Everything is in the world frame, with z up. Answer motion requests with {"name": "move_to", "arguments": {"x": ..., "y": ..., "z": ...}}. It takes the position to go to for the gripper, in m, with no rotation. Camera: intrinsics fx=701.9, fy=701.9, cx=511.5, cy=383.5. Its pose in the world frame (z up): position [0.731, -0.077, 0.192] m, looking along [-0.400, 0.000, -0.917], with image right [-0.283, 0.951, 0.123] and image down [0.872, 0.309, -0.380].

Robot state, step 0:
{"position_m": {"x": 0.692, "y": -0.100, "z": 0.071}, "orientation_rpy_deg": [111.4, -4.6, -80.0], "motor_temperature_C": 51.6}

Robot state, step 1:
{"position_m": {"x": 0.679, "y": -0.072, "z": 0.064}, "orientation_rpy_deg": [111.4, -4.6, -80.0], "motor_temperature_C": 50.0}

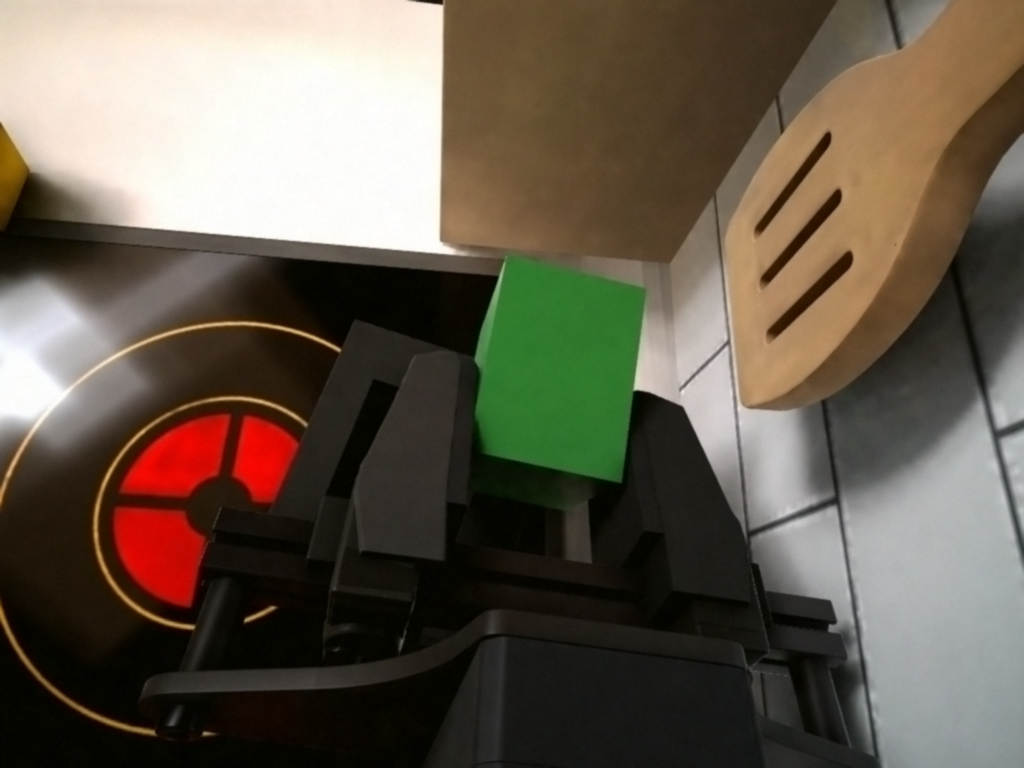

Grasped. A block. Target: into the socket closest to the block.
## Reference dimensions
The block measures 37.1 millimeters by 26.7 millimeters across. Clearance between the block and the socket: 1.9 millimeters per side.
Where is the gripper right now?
{"x": 0.679, "y": -0.072, "z": 0.064}

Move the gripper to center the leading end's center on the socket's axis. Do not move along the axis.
{"name": "move_to", "arguments": {"x": 0.699, "y": -0.093, "z": 0.064}}

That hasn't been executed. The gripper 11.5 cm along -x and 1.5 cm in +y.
{"name": "move_to", "arguments": {"x": 0.564, "y": -0.057, "z": 0.064}}

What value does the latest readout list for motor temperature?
50.0 C
